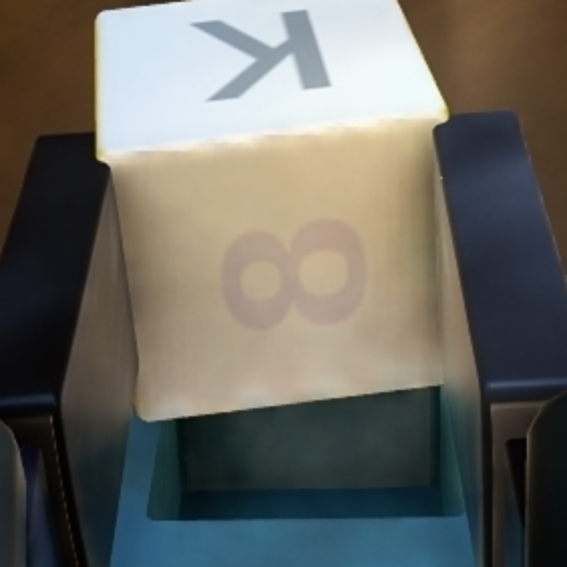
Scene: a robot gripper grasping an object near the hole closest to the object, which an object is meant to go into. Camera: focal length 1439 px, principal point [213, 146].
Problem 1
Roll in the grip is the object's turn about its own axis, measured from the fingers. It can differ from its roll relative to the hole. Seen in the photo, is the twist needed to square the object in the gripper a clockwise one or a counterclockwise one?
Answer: It's a clockwise twist.
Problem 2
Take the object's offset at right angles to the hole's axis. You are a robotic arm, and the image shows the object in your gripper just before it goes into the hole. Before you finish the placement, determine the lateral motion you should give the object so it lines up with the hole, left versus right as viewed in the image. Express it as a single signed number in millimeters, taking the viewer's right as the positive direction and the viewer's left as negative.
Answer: +2 mm
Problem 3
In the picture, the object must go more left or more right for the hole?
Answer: More right
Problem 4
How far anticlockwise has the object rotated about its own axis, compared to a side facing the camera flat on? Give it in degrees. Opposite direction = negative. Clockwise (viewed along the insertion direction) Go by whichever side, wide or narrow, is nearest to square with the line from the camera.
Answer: 4
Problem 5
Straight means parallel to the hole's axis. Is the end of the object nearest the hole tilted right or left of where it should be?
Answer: right
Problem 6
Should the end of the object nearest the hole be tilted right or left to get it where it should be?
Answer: left
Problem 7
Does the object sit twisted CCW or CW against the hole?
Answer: It sits twisted 7° CCW.
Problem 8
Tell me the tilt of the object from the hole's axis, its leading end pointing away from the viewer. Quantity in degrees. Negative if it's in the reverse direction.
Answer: 8
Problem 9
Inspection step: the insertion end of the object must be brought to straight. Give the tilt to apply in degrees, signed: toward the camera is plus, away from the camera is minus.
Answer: 8°
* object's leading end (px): [279, 315]
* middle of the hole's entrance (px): [305, 431]
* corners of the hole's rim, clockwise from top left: [170, 361], [440, 355], [468, 516], [144, 521]
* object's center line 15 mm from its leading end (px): [268, 188]
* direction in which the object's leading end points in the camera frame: [0.09, 0.86, 0.49]
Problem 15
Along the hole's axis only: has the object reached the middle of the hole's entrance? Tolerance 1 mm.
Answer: no
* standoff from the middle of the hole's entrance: 14 mm
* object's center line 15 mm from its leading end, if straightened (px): [273, 178]
